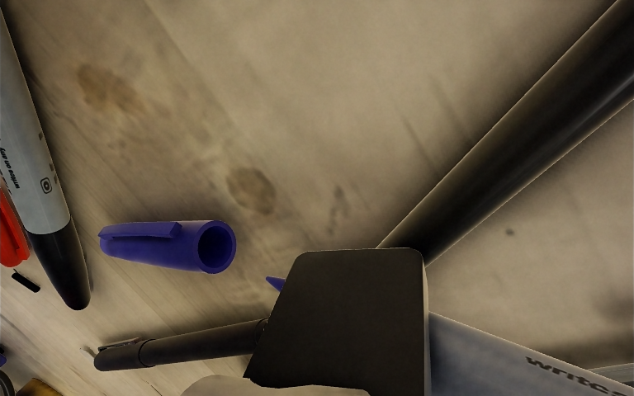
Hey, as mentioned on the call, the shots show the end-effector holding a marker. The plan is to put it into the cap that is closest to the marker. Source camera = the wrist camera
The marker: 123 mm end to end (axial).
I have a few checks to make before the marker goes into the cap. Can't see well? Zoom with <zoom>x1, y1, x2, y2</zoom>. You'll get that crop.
<zoom>170, 200, 310, 340</zoom>
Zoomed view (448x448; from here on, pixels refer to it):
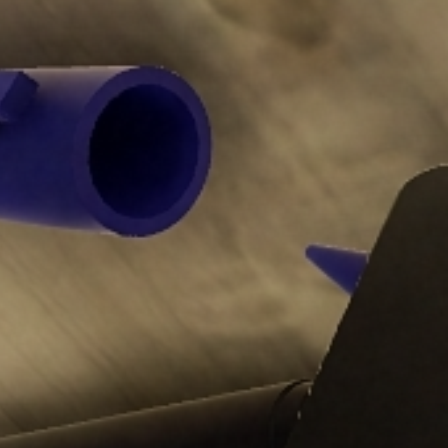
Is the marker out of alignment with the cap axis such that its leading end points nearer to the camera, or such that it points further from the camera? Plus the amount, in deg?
4° further
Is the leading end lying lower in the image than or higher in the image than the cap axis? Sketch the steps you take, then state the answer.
Leading end at (309, 250), cap at (146, 150)
Gap along the axis ≈ 9.3 mm
Pushed straight in, it lands at (218, 240)
Its miss has a component of 82.5 px toward the bottom of the picture
Scale that way ≈ 14.24 px/mm
Offset = 82.5 / 14.24 = 5.8 mm
So: lower
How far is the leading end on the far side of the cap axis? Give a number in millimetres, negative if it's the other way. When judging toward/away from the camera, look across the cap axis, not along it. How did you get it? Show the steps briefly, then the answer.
Leading end at (309, 250), cap at (146, 150)
Gap along the axis ≈ 9.3 mm
Pushed straight in, it lands at (218, 240)
Its miss has a component of 83.5 px further from the camera
Scale that way ≈ 11.01 px/mm
Offset = 83.5 / 11.01 = 7.6 mm
So: +7.6
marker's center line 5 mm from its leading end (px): (357, 272)
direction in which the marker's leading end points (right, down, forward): [-0.73, -0.13, 0.67]
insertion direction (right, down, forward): [-0.80, 0.05, 0.59]
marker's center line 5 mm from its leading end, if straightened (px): (363, 257)
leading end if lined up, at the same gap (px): (237, 155)
